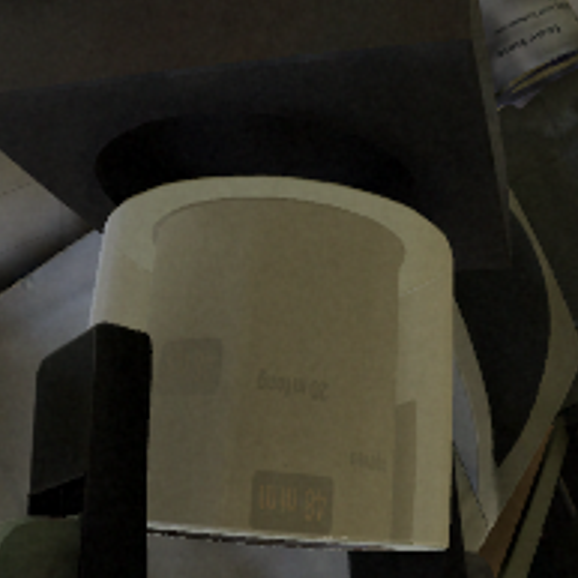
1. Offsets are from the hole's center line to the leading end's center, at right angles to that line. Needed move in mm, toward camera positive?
-7.6 mm

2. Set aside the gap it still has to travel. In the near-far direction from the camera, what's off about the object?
It's too near the camera.

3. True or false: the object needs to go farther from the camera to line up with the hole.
True

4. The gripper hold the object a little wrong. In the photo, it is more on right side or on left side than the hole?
Right side

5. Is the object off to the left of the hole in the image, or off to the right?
It's off to the right.
